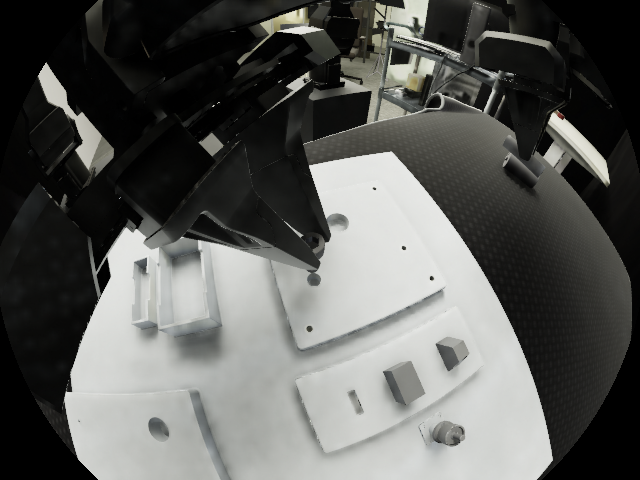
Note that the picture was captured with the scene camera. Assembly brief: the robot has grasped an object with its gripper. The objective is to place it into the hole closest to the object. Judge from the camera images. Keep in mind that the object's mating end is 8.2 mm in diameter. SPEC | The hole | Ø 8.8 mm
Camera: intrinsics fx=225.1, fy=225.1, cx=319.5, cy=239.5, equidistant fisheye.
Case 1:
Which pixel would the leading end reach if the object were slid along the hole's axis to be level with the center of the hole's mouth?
x=312, y=274
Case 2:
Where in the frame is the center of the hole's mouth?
x=314, y=279
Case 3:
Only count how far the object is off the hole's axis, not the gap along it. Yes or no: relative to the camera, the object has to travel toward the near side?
Yes
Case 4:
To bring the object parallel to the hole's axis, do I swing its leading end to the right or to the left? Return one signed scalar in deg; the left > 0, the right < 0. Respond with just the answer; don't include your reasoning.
0
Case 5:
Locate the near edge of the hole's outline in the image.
x=314, y=286
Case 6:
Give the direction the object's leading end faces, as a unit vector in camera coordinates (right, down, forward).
[-0.03, 0.53, 0.85]
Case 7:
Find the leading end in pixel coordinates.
x=312, y=266
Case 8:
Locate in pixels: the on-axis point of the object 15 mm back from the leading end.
x=312, y=255
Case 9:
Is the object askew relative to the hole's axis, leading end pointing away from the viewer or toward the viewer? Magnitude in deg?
1° away
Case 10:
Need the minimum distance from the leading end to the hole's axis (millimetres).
4.0
